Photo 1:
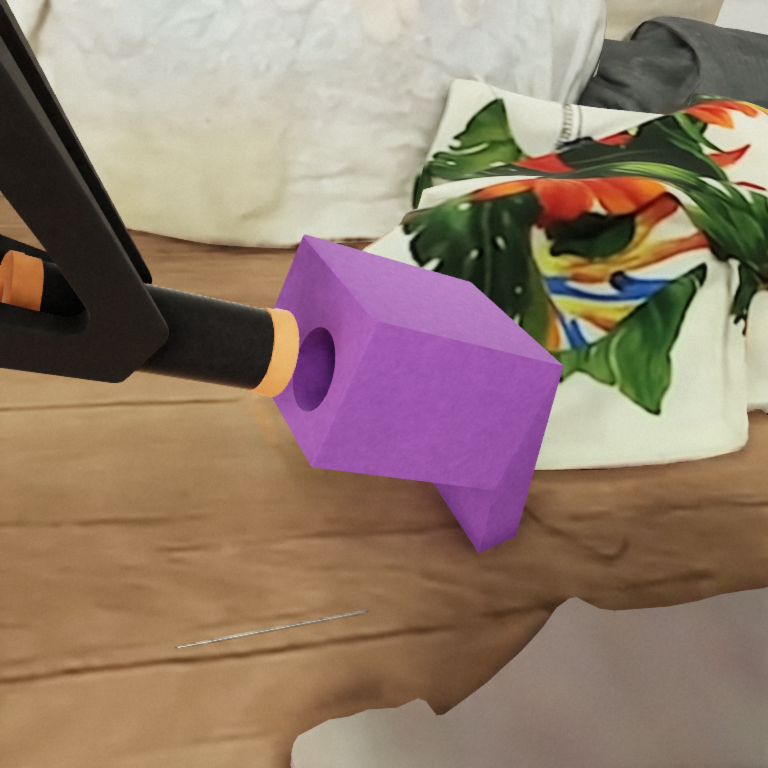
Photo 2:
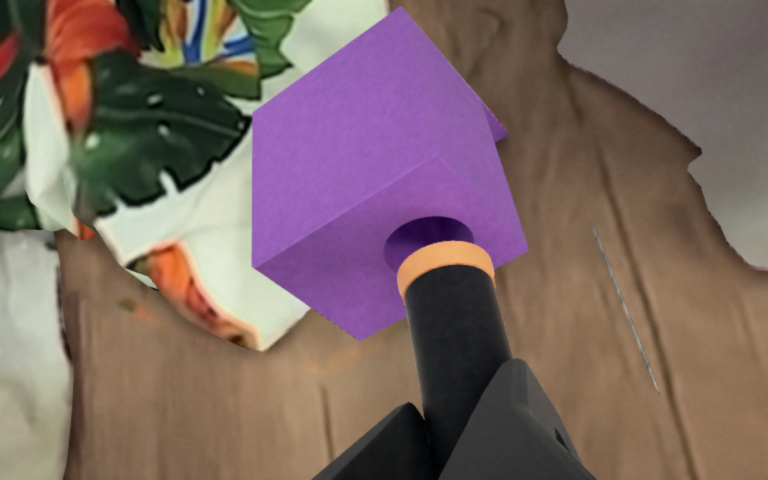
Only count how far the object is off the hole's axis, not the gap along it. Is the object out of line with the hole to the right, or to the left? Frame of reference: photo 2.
right
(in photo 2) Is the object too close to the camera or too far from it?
Too close
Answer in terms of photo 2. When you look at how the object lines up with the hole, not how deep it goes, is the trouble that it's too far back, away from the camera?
No
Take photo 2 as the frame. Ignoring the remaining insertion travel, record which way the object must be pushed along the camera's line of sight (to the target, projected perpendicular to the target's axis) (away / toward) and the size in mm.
Away, 5.6 mm
